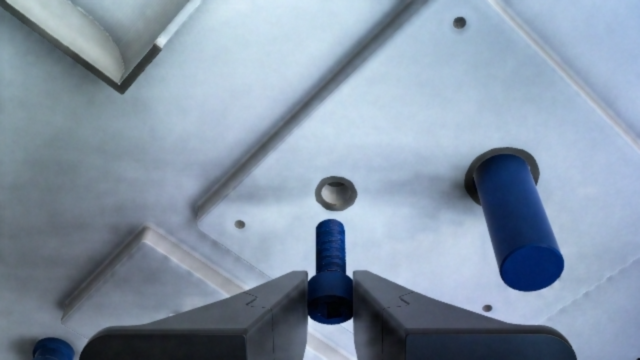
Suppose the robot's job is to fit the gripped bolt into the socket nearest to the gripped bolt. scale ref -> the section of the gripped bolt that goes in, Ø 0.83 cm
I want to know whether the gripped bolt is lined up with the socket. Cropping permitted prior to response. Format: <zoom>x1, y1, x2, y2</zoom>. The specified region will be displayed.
<zoom>240, 140, 420, 320</zoom>
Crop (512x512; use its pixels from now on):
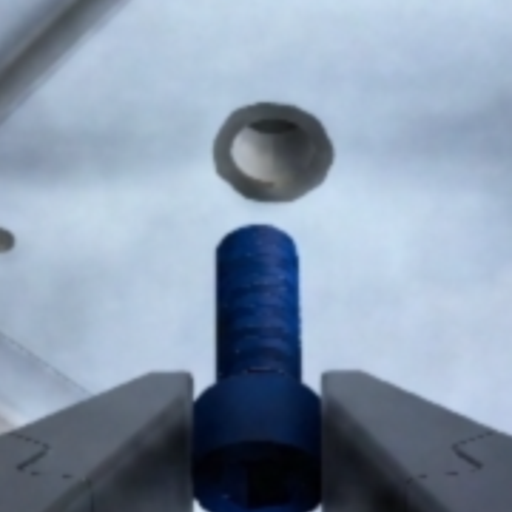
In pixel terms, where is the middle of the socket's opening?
(273, 153)
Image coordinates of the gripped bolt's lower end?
(257, 253)
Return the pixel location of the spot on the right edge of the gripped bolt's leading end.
(299, 253)
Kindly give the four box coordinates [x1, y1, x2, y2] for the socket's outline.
[231, 118, 314, 186]
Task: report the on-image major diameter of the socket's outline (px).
84 px
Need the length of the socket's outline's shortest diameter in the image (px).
68 px
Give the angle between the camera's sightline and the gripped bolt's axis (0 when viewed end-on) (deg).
47°
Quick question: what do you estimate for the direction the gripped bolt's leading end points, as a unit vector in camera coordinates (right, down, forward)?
[0.01, -0.68, 0.73]
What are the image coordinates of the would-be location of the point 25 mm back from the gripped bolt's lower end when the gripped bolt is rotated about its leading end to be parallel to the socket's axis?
(256, 425)
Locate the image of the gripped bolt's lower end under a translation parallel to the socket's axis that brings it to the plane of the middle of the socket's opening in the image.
(257, 156)
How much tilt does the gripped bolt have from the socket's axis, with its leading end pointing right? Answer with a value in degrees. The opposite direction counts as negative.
0
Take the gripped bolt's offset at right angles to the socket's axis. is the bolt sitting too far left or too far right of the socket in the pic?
too far left
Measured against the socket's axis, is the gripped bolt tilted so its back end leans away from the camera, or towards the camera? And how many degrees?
away, 9°
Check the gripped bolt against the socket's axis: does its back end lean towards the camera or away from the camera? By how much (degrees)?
away, 9°
